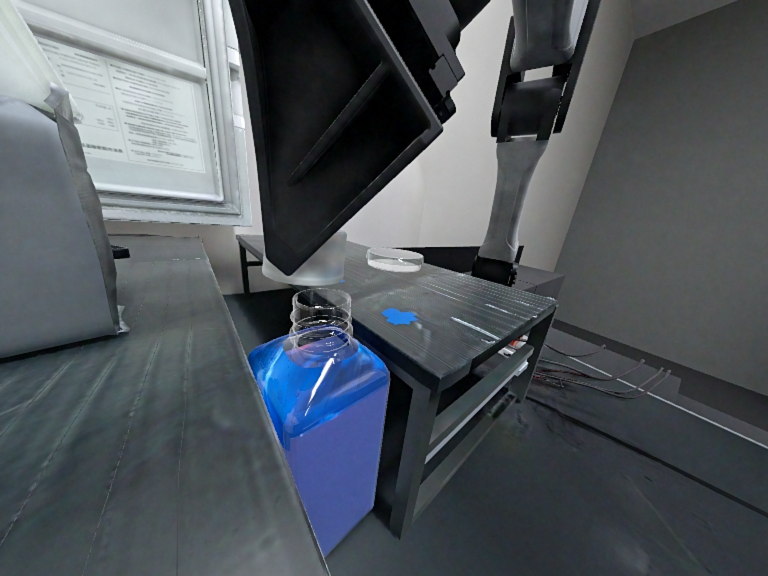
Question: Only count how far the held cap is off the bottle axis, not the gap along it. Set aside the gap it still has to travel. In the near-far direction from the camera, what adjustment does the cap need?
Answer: Move it farther from the camera.
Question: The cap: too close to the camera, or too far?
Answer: Too close
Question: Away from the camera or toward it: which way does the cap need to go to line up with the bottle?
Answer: away
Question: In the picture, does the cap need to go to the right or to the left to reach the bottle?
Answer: It needs to go to the right.
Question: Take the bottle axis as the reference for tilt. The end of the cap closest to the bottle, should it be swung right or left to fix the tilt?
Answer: It should be swung right.
